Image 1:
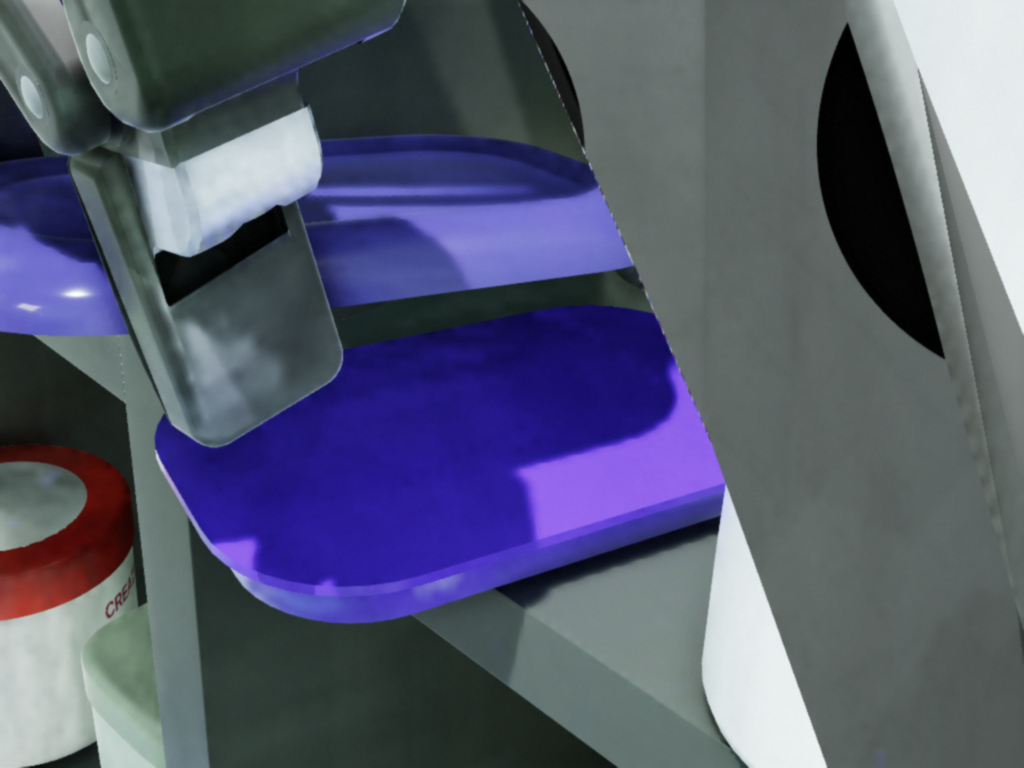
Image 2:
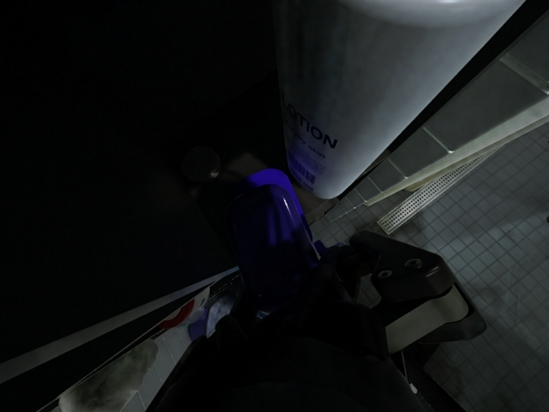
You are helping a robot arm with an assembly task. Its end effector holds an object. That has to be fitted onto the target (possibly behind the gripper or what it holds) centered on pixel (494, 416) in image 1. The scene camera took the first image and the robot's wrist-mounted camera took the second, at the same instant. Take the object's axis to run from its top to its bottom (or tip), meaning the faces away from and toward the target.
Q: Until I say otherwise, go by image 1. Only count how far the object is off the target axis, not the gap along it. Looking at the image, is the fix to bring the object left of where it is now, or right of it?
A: The fix is to bring it right.
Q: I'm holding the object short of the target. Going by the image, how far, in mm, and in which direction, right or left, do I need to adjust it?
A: 31.3 mm, right
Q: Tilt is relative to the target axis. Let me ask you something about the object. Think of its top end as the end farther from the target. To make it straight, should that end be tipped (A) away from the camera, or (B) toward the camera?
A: B
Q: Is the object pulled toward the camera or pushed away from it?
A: pulled
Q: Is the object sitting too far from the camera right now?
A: No
